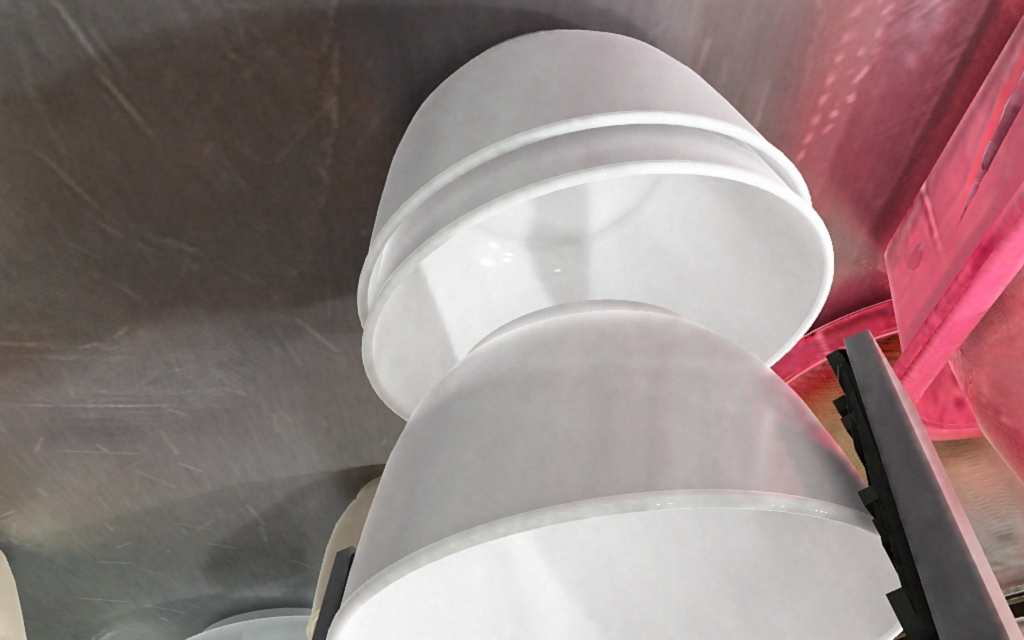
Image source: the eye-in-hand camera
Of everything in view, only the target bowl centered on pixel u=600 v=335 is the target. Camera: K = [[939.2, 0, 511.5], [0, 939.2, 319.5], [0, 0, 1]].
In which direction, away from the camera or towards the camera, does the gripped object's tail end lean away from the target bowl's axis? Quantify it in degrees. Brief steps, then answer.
If it were straight, the gripped object would be seen about 61° from end-on
It's seen about 55° from end-on
Its tail end leans 61 - 55 = 6° towards the camera, so its leading end points away from the camera
Answer: 6° towards

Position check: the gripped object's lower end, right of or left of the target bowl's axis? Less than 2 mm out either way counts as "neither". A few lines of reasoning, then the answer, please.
Leading end at (584, 385), target bowl at (600, 335)
Gap along the axis ≈ 9.8 mm
Pushed straight in, it lands at (574, 342)
Its miss has a component of 27.6 px left
Scale that way ≈ 5.13 px/mm
Offset = 27.6 / 5.13 = 5.4 mm
Answer: left

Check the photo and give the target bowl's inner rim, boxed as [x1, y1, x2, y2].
[373, 173, 825, 444]

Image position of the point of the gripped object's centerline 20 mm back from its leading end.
(599, 477)

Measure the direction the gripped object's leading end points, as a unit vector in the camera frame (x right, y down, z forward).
[-0.08, -0.77, 0.63]

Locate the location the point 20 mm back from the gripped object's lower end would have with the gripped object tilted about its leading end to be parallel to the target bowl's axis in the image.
(608, 480)

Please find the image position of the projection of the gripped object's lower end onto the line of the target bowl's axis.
(612, 377)
